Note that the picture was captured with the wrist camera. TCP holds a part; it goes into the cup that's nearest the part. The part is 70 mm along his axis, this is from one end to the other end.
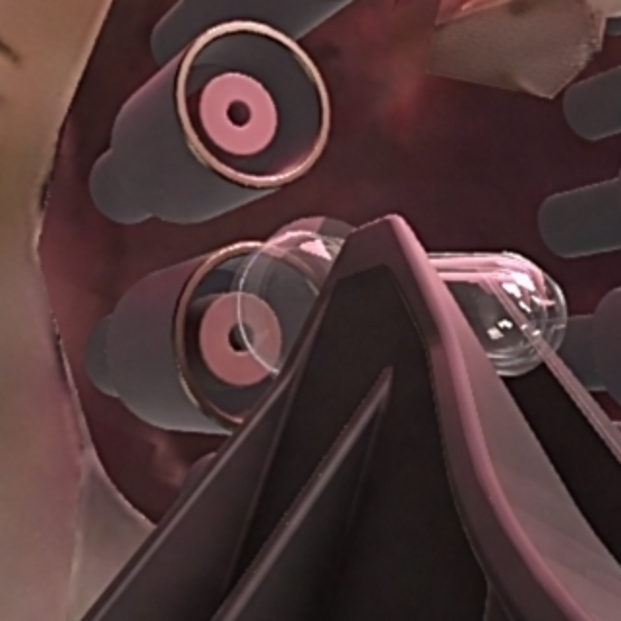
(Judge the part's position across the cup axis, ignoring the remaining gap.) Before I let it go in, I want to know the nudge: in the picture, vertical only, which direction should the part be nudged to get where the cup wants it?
Down

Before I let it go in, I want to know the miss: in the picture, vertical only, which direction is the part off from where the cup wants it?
Up

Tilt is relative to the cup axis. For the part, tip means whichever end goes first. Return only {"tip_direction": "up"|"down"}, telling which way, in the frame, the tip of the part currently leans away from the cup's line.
{"tip_direction": "up"}

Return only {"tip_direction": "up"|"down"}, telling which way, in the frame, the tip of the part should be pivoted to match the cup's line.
{"tip_direction": "down"}

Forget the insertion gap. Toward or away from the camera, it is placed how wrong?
Too much toward the camera

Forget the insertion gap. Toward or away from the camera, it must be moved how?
Away from the camera
